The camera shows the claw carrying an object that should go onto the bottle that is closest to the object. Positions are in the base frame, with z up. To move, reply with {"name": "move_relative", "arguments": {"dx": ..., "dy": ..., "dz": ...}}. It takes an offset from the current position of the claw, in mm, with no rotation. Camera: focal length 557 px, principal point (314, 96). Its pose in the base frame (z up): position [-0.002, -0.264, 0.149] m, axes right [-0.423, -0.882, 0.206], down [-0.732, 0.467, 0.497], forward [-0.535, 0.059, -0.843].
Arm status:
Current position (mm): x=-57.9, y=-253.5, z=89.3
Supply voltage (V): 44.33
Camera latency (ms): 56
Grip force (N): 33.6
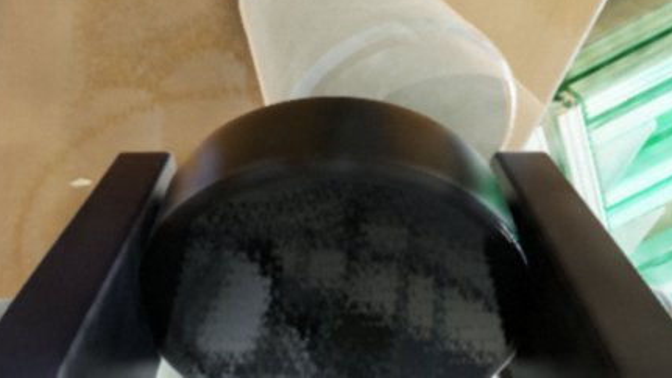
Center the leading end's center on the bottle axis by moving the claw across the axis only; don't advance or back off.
{"name": "move_relative", "arguments": {"dx": -9.1, "dy": -15.6, "dz": 0.0}}
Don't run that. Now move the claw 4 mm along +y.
{"name": "move_relative", "arguments": {"dx": 0.0, "dy": 4.0, "dz": 0.0}}
